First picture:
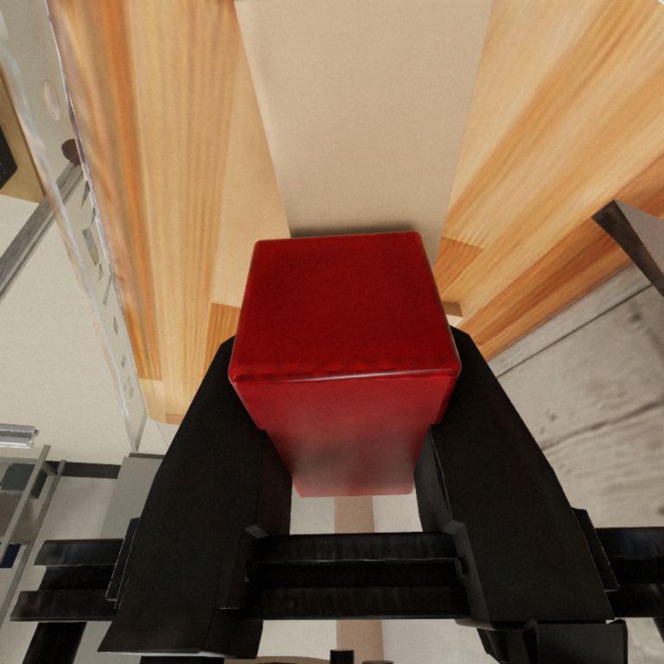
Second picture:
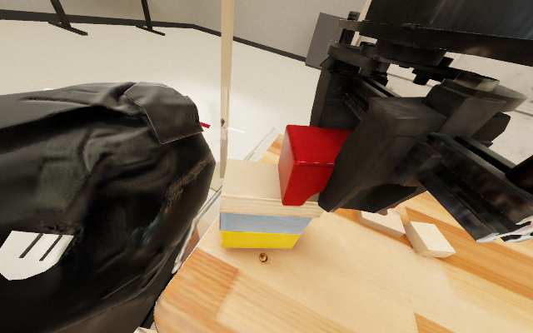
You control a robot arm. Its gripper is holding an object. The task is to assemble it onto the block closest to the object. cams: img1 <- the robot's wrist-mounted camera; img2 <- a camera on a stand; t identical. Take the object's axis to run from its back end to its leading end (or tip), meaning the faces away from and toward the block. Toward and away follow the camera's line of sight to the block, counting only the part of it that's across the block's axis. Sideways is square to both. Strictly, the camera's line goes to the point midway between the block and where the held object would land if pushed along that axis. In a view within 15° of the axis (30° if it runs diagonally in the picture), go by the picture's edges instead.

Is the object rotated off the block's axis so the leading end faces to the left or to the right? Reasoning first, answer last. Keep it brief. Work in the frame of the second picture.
Leading end at (330, 186)
10 mm back along its center line: (337, 174)
If it were straight, that would be at (339, 174)
The difference has a component of 1.5 px to the left
At about 1.98 px/mm, that's 1.5 / 1.98 = 0.8 mm
Its back end leans asin(0.8 / 10) = 5° that way, so its leading end points to the right
So: right

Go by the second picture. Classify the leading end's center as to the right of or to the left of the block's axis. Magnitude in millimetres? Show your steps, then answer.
Leading end at (330, 186), block at (275, 179)
Gap along the axis ≈ 5.1 mm
Pushed straight on, it lands at (327, 191)
Its miss has a component of 51.0 px to the right
Scale that way ≈ 1.72 px/mm
Offset = 51.0 / 1.72 = 29.7 mm
So: right, 29.7 mm

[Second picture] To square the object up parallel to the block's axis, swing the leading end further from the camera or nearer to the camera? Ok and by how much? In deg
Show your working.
If it were straight, the object would be seen about 51° from end-on
It's seen about 48° from end-on
Its back end leans 51 - 48 = 3° nearer to the camera, so its leading end points further from the camera
So: nearer, 3 degrees
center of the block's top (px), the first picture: (366, 216)
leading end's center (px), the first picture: (344, 336)
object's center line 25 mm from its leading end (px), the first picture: (348, 434)
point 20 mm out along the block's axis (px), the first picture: (375, 304)
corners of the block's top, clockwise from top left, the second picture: (227, 157), (316, 167), (330, 203), (220, 195)
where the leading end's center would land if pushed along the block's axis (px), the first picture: (344, 319)

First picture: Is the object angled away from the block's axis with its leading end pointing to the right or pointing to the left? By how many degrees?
0 degrees
